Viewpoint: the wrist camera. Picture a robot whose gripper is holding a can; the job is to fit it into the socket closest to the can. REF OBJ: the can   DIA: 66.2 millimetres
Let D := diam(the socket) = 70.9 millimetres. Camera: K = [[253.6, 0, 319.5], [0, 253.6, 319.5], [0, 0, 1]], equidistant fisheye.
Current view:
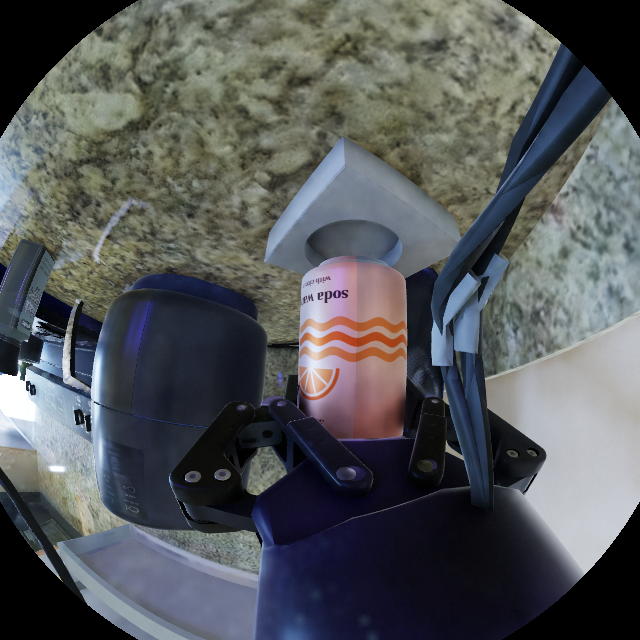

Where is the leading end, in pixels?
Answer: (353, 268)
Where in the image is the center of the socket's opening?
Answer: (353, 252)
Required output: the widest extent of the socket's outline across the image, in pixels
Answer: 98 px
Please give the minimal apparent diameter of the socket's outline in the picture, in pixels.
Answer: 57 px
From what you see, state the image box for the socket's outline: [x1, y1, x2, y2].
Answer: [304, 219, 402, 277]
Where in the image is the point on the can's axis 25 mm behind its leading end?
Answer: (353, 306)
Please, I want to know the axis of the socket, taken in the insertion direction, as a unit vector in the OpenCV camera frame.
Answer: [0.04, -0.94, 0.35]
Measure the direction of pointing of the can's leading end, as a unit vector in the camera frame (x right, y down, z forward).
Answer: [0.03, -0.99, 0.13]
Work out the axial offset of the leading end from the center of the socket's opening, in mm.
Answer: 19.8 mm
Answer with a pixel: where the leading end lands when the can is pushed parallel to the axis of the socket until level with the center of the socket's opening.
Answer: (353, 244)
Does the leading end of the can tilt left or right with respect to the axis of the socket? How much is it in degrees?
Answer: Right, 1 deg
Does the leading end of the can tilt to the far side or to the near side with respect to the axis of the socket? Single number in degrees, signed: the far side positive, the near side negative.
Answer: -13
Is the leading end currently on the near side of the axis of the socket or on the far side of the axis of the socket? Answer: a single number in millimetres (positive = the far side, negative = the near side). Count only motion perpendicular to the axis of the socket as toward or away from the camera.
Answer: -10.1
